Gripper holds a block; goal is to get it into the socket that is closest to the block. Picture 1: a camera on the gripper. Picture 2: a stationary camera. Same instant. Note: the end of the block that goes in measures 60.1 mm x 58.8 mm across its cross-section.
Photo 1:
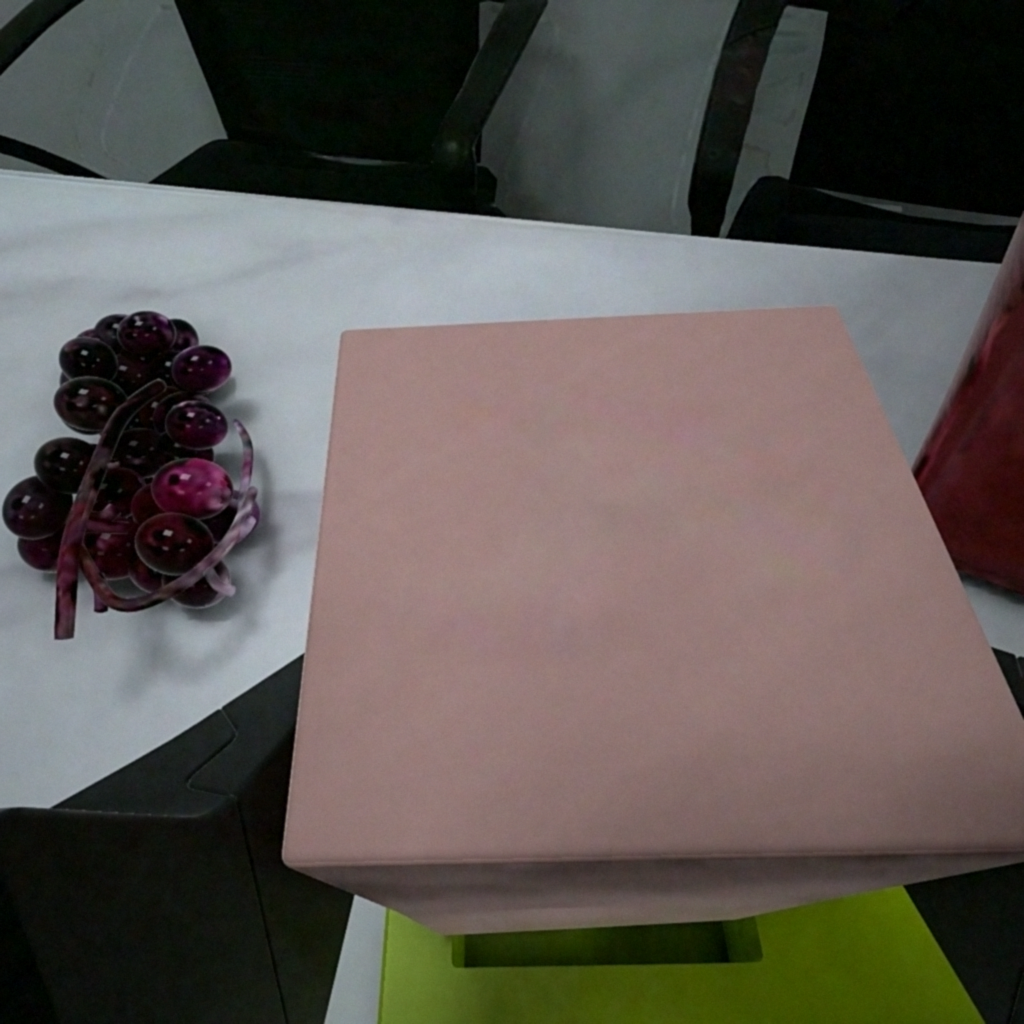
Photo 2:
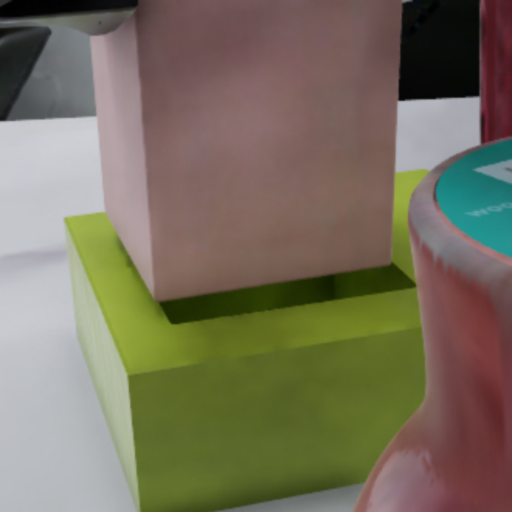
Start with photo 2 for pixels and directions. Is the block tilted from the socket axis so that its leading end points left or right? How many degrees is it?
1.1 deg left
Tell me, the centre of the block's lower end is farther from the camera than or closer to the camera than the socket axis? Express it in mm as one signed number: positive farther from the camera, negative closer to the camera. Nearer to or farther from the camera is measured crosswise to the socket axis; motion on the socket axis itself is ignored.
4
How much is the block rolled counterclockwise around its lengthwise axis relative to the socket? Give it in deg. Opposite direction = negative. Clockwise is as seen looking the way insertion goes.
1.5
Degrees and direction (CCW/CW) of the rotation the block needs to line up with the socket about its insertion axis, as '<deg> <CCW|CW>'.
1.5 CW
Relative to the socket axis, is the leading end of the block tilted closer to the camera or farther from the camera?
farther
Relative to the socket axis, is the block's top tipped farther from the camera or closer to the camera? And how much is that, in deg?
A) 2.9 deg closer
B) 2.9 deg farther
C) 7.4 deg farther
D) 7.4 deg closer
A
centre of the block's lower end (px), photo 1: x=572, y=774
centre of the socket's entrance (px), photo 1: x=592, y=803
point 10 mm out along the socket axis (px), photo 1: x=594, y=791
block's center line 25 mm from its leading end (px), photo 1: x=579, y=743
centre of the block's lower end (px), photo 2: x=239, y=238
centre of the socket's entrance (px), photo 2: x=261, y=260
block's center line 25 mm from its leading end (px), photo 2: x=237, y=146
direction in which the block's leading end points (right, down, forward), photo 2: [0.03, 0.88, 0.47]
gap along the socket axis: 5 mm
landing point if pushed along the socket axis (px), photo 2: x=240, y=255
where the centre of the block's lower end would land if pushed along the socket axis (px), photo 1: x=572, y=780
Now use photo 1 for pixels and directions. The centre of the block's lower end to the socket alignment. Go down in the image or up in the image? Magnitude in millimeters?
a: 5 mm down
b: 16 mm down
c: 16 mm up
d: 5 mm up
a
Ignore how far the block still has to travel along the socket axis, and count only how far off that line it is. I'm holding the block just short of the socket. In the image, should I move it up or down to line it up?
down
